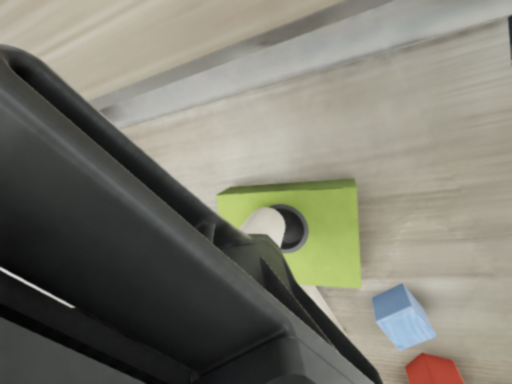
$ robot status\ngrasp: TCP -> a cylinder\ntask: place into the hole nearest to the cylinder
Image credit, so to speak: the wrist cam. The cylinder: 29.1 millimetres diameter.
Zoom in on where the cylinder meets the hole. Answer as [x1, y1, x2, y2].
[210, 180, 320, 290]
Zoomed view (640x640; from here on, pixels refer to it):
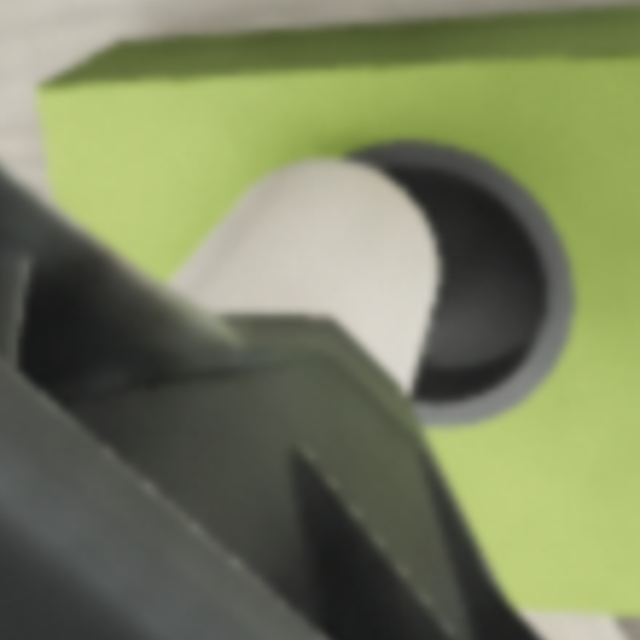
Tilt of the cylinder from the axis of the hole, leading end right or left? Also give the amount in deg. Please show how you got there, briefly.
Leading end at (327, 265)
10 mm back along its center line: (315, 288)
If it were straight, that would be at (306, 293)
The difference has a component of 8.8 px right
At about 7.7 px/mm, that's 8.8 / 7.7 = 1.1 mm
Its rear end leans asin(1.1 / 10) = 6° that way, so its leading end points left
=> left, 6 degrees
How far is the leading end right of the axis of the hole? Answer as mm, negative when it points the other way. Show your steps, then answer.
Leading end at (327, 265), hole at (419, 287)
Gap along the axis ≈ 3.5 mm
Pushed straight in, it lands at (334, 256)
Its miss has a component of 85.4 px left
Scale that way ≈ 7.35 px/mm
Offset = 85.4 / 7.35 = 11.6 mm
=> -11.6
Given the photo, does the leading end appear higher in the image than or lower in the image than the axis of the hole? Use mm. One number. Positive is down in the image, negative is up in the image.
-3.0
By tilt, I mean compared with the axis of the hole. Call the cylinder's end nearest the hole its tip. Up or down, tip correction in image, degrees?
Up 5°
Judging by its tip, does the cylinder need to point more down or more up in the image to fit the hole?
up
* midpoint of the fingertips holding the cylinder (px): (208, 448)
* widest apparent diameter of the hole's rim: 257 px
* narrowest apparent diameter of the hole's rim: 229 px
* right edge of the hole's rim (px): (547, 302)
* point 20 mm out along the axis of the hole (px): (384, 349)
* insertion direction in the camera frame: [0.30, -0.23, 0.92]
